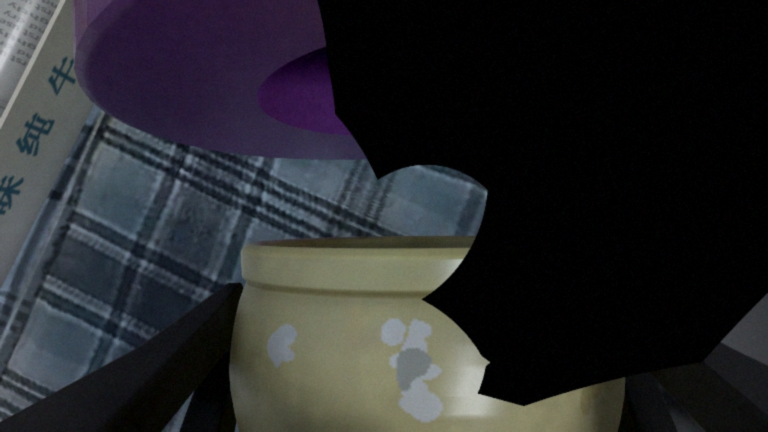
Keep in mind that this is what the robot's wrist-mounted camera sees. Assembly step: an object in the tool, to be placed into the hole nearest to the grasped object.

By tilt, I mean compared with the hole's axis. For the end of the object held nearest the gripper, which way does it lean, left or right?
left
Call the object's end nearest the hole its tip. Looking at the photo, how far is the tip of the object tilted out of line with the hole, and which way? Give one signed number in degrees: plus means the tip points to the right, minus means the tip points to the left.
5°
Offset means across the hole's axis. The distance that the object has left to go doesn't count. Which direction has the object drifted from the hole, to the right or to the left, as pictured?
It has drifted to the left.
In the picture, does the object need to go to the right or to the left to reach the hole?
It needs to go to the right.
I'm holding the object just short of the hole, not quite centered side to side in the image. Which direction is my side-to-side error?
Leftward.
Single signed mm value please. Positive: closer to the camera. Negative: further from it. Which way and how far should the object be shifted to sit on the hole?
-13
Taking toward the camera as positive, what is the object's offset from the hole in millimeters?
13 mm
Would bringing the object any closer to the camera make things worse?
Yes
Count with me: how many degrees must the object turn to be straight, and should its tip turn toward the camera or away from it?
5 degrees, away from the camera.
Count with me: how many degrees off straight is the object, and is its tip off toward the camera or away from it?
5 degrees, toward the camera.
